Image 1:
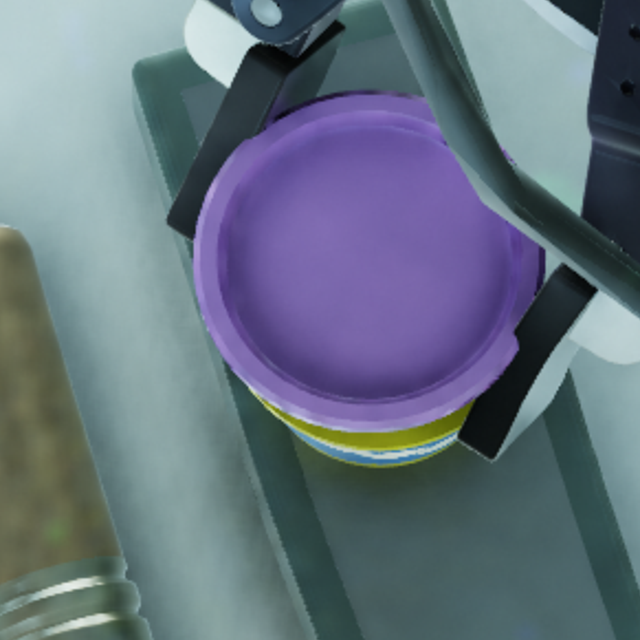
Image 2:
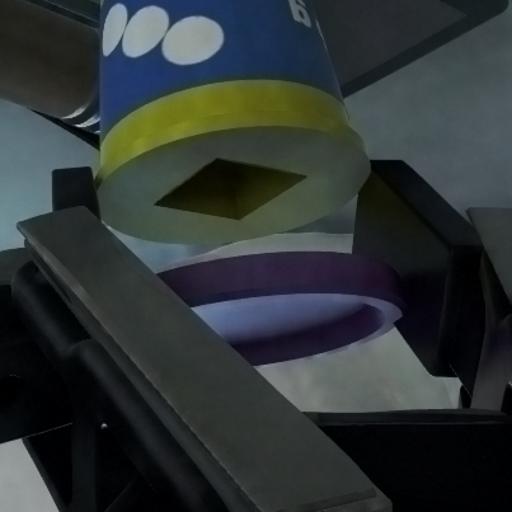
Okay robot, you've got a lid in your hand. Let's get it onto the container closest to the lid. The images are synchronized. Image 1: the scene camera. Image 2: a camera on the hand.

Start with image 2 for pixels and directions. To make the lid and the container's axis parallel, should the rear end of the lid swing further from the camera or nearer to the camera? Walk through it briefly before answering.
Leading end at (238, 303)
10 mm back along its center line: (248, 362)
If it were straight, that would be at (246, 362)
The difference has a component of 0.7 px further from the camera
At about 1.57 px/mm, that's 0.7 / 1.57 = 0.4 mm
Its rear end leans asin(0.4 / 10) = 2° that way, so its leading end points nearer to the camera
So: Nearer
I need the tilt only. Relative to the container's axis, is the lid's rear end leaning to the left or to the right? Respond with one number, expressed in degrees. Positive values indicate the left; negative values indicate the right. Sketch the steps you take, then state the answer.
Leading end at (238, 303)
10 mm back along its center line: (248, 362)
If it were straight, that would be at (246, 362)
The difference has a component of 1.3 px to the right
At about 6.26 px/mm, that's 1.3 / 6.26 = 0.2 mm
Its rear end leans asin(0.2 / 10) = 1° that way, so its leading end points to the left
So: -1
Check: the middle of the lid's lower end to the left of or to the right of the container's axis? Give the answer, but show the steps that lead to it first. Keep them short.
Leading end at (238, 303), container at (229, 192)
Gap along the axis ≈ 20.1 mm
Pushed straight on, it lands at (222, 195)
Its miss has a component of 6.4 px to the left
Scale that way ≈ 5.77 px/mm
Offset = 6.4 / 5.77 = 1.1 mm
So: Left
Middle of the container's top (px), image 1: (378, 294)
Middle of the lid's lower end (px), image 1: (369, 263)
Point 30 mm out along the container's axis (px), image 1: (378, 247)
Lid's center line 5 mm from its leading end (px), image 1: (369, 257)
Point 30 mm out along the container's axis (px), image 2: (253, 359)
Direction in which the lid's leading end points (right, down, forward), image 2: [-0.07, -0.91, 0.41]
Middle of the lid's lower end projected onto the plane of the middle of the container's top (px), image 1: (370, 295)
